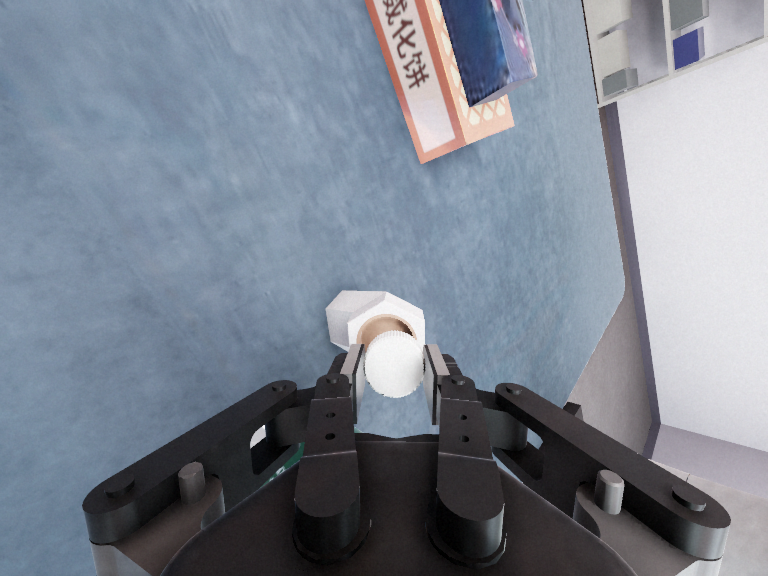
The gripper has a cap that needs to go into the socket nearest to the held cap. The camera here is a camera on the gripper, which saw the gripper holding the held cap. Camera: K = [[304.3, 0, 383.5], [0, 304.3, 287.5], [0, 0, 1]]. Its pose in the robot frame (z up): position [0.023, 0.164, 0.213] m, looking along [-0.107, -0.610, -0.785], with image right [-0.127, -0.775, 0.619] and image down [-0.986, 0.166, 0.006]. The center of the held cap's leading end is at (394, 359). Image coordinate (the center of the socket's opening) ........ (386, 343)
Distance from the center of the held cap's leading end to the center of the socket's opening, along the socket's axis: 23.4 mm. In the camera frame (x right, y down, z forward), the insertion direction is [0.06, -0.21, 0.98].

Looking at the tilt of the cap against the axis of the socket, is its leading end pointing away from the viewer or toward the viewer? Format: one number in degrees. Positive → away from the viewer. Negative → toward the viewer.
10
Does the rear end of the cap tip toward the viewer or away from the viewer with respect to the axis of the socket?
Toward
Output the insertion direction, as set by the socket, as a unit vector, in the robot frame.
[0.10, -0.68, -0.73]
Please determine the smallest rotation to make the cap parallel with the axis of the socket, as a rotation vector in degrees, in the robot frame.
[-2, -7, 7]
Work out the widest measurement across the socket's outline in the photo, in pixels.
55
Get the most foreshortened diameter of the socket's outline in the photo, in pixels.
51
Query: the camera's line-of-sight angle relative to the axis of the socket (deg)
23
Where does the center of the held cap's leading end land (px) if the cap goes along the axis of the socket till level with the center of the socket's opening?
(395, 342)
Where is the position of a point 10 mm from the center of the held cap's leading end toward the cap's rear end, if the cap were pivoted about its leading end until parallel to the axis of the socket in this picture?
(393, 368)
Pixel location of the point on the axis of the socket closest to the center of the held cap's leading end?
(384, 360)
